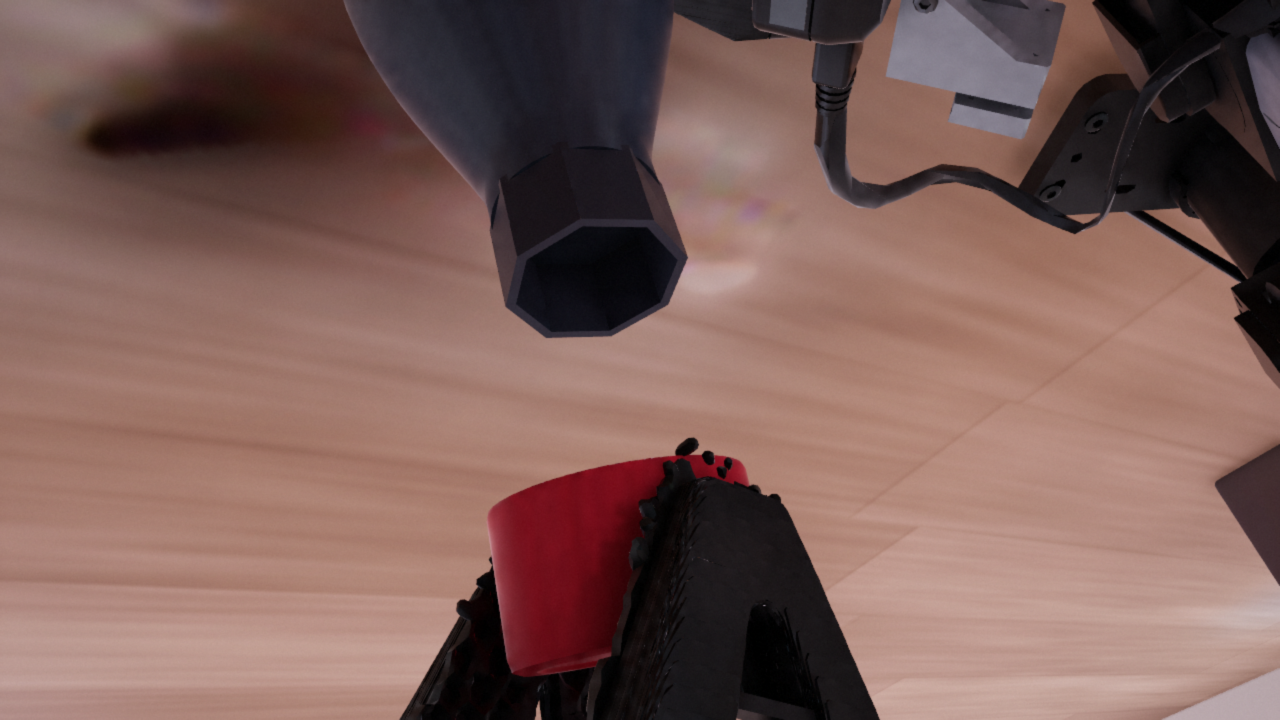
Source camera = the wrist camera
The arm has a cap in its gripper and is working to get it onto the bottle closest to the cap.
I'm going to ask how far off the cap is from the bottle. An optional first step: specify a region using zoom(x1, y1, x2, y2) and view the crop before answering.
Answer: zoom(360, 60, 990, 690)
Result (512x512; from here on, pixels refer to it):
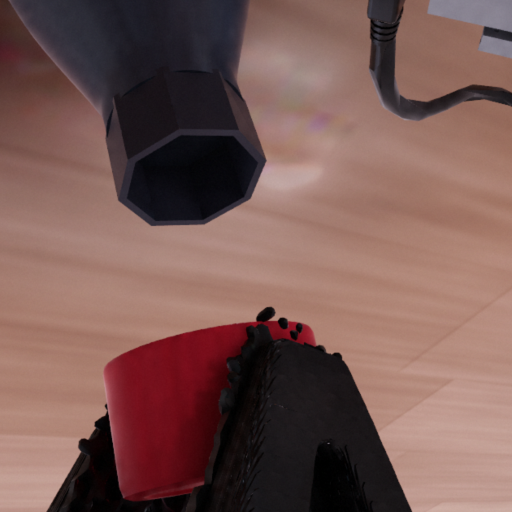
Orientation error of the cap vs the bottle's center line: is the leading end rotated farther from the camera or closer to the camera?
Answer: closer
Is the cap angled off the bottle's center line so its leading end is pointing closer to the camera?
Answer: yes
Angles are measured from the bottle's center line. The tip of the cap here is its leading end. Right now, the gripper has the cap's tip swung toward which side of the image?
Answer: Right
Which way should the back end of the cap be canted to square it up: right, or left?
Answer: It should be canted right.
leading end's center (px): [208, 351]
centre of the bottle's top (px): [192, 180]
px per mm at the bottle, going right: 5.7
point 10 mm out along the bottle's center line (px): [204, 225]
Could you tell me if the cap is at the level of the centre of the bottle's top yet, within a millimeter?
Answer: no
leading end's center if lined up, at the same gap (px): [238, 343]
